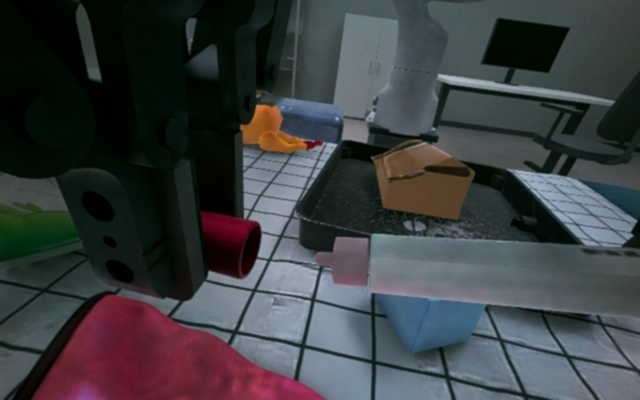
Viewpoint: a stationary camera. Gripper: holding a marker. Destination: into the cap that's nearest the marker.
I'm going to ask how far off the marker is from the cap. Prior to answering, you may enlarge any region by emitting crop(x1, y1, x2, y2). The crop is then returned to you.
crop(190, 30, 560, 400)
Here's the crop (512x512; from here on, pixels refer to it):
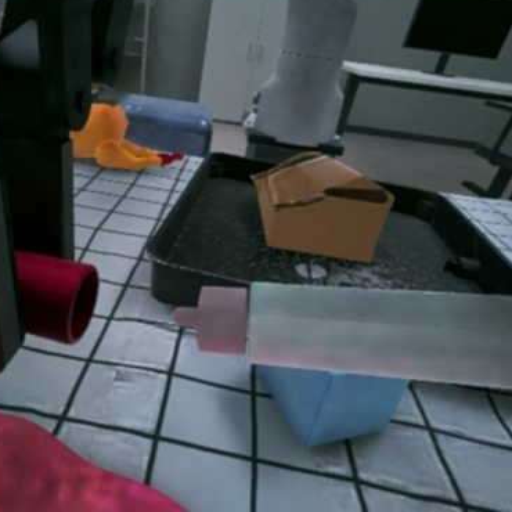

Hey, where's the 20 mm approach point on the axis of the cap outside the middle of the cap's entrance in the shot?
(181, 326)

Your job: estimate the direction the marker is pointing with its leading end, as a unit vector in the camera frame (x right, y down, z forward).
[-0.98, -0.03, 0.22]

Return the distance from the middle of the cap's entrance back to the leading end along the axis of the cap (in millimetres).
17.7

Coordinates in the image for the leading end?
(172, 315)

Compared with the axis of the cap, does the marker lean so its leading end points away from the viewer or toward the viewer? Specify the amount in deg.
8.5° away

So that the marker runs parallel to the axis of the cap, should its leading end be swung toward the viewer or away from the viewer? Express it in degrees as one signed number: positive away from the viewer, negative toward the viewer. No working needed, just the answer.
-8.5

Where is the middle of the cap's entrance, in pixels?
(85, 304)

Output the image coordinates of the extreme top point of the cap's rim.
(94, 271)

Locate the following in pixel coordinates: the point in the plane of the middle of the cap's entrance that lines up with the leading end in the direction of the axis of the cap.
(88, 296)
